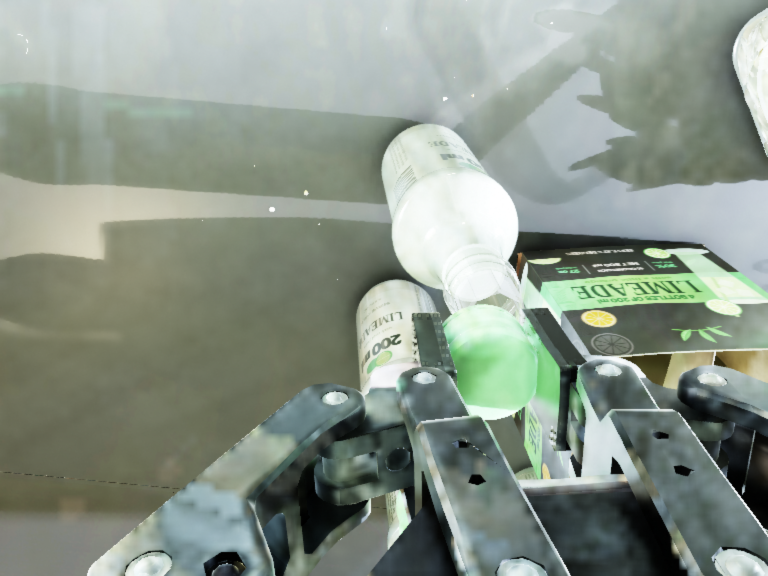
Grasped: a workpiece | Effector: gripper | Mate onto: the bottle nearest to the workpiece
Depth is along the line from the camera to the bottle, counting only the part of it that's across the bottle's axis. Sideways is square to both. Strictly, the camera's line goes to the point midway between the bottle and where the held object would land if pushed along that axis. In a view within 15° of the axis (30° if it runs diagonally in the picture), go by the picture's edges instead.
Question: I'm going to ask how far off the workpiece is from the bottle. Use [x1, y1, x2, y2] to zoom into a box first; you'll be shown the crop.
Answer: [350, 230, 540, 420]
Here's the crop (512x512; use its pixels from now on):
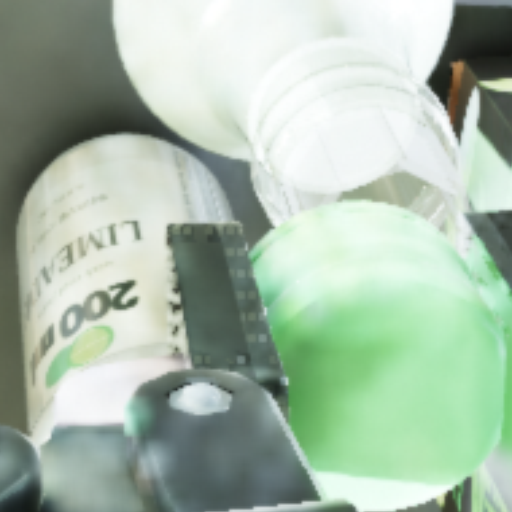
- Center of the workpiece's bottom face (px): (348, 312)
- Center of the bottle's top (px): (389, 238)
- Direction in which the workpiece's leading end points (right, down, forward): [-0.04, -0.38, 0.92]
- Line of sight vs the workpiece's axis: 30°
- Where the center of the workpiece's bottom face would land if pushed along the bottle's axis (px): (314, 223)
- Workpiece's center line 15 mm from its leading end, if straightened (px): (381, 400)
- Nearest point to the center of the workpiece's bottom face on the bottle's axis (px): (429, 328)
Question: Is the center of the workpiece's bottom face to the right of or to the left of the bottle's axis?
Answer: Left
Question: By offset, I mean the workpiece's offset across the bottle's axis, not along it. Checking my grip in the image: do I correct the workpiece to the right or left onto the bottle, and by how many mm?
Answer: Right, 7.0 mm
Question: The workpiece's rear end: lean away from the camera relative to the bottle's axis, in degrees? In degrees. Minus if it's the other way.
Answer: -6
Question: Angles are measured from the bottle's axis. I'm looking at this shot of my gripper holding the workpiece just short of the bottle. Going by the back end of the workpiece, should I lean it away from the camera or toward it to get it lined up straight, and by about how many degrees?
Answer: Away from the camera, 6°
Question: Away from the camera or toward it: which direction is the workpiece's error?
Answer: Toward the camera.
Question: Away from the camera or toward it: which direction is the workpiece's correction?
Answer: Away from the camera.
